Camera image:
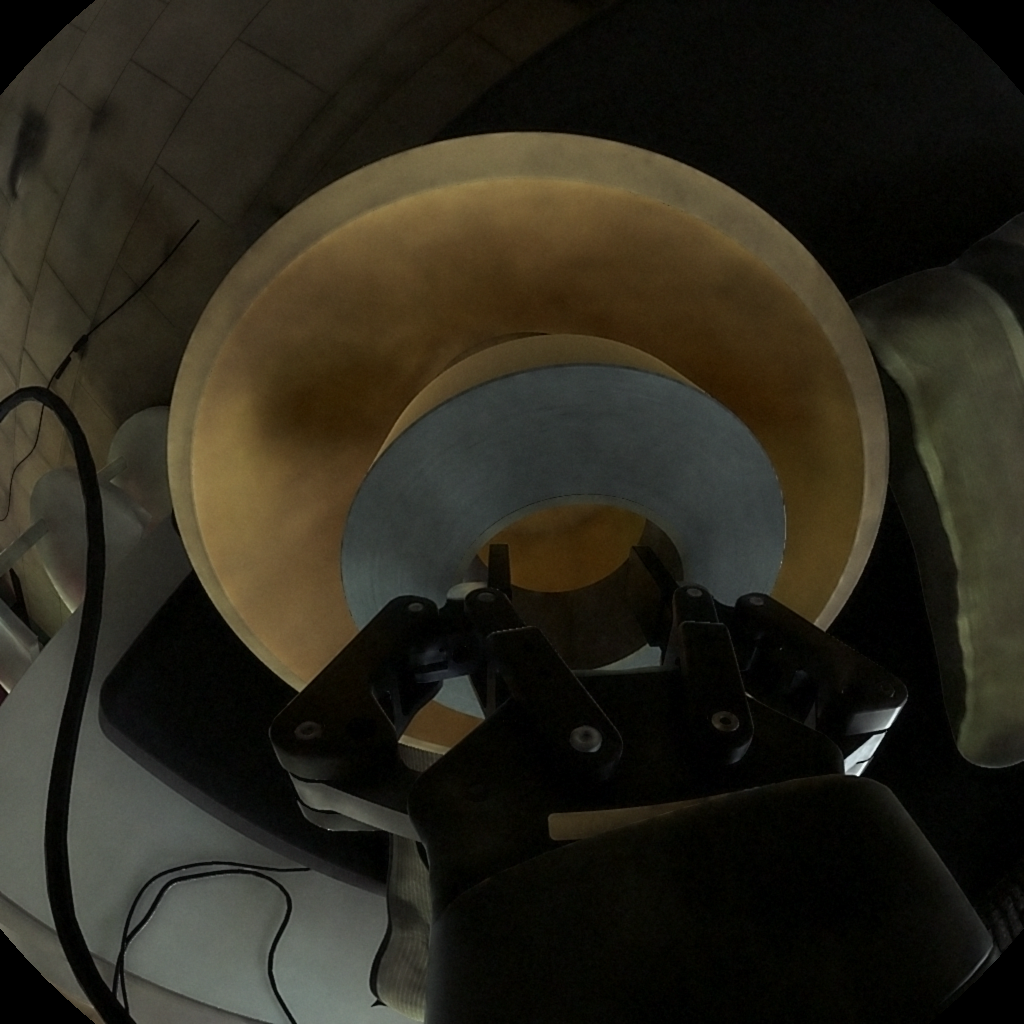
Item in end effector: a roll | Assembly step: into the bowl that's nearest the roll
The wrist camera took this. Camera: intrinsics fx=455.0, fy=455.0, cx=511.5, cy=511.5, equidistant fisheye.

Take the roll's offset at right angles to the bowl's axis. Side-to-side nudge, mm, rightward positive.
-11.8 mm

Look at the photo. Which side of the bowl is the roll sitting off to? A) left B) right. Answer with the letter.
B

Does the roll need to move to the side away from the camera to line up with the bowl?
Yes

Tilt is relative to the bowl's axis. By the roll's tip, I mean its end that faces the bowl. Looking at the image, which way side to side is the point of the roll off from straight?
Left

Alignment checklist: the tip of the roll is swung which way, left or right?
left
